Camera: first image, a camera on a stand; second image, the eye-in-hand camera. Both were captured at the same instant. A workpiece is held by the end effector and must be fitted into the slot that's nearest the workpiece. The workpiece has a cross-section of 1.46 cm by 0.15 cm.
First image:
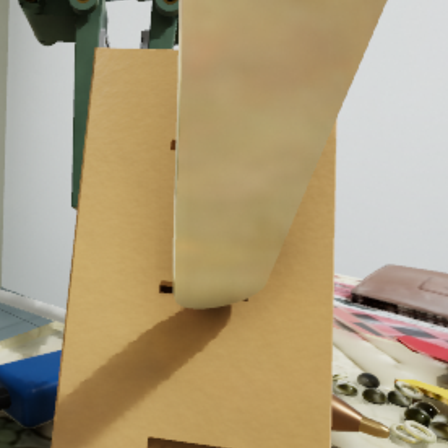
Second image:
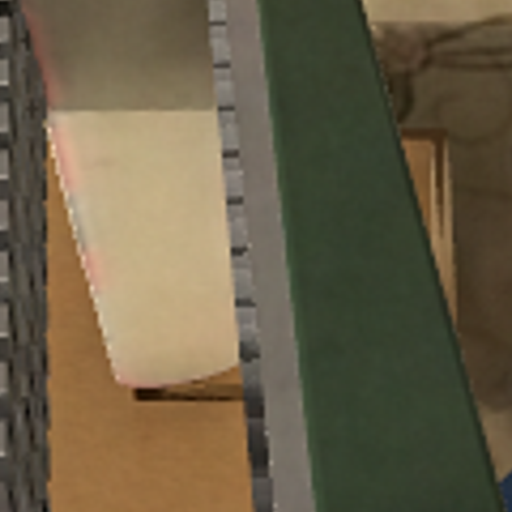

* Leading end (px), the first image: x=215, y=303
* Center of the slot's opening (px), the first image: x=203, y=290
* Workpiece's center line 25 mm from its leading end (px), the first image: x=230, y=232
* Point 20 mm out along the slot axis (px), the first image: x=222, y=280
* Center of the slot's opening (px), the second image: x=203, y=392
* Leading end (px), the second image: x=185, y=375
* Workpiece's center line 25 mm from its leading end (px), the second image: x=175, y=315
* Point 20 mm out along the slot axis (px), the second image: x=183, y=286
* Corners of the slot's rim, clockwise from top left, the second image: x=134, y=383, x=275, y=384, x=273, y=402, x=132, y=401
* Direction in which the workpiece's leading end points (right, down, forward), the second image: [0.03, 0.42, 0.91]
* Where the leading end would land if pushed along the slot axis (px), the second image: x=185, y=376
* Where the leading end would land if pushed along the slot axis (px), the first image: x=214, y=303

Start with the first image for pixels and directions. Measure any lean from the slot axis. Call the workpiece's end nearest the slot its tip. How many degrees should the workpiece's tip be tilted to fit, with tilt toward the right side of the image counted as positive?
-3°

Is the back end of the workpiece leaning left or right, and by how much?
Left, 3°

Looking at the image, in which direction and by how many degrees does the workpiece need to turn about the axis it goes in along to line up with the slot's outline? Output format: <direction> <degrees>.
clockwise 15

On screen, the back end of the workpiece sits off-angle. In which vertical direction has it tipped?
Up

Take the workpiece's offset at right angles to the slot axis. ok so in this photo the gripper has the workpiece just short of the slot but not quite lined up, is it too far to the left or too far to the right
too far to the right

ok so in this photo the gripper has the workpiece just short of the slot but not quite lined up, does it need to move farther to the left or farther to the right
farther to the left

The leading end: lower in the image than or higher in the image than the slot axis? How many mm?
2.2 mm lower

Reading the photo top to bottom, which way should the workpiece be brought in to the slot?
Toward the top

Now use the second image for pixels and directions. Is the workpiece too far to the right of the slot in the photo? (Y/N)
N

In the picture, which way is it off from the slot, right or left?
left
